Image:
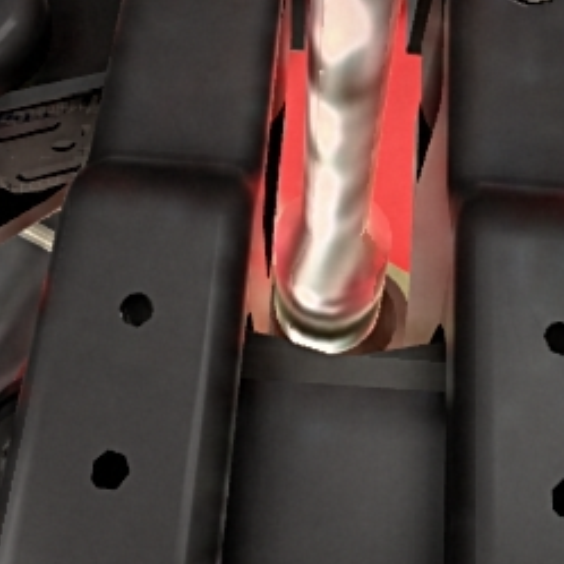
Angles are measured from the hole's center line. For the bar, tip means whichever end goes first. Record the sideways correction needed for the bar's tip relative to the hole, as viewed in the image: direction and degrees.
Right, 4°

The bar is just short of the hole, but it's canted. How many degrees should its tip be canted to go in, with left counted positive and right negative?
-4°

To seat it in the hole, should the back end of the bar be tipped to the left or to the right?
left

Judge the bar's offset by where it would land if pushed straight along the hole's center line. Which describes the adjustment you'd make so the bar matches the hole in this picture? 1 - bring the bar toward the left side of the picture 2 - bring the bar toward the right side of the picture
2

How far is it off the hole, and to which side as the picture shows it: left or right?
1.5 mm to the left

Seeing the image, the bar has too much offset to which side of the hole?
The left

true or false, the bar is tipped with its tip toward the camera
false
